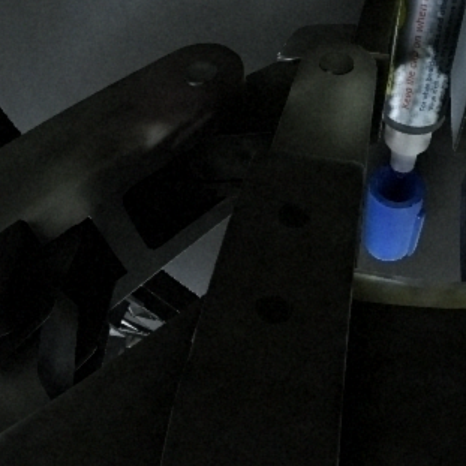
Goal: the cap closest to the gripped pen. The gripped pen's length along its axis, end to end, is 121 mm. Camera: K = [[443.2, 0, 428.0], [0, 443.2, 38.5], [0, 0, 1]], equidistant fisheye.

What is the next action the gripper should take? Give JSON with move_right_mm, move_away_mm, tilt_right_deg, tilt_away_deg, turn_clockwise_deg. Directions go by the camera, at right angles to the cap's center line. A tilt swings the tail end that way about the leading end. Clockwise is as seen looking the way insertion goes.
{"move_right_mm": -0.4, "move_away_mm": -2.0, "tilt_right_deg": 0, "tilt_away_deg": 0, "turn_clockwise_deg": 0}
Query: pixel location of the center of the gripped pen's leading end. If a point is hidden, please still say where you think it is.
[399, 176]
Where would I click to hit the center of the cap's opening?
[397, 185]
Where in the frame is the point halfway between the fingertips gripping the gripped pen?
[428, 10]
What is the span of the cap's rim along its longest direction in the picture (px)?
42 px
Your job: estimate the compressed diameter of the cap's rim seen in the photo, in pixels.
32 px
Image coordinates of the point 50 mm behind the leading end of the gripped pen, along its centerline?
[424, 41]
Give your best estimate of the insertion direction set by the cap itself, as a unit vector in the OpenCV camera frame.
[-0.15, 0.84, 0.52]
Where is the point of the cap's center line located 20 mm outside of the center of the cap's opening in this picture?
[404, 140]
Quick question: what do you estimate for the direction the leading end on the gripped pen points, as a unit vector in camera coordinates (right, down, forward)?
[-0.16, 0.83, 0.53]
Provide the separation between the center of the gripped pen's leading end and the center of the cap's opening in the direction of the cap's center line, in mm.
2 mm
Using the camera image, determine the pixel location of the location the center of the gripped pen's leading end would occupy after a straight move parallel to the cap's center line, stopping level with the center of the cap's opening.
[399, 180]
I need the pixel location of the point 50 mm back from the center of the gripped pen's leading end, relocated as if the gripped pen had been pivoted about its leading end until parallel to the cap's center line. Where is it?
[423, 40]
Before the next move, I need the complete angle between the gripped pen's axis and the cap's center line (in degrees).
1°
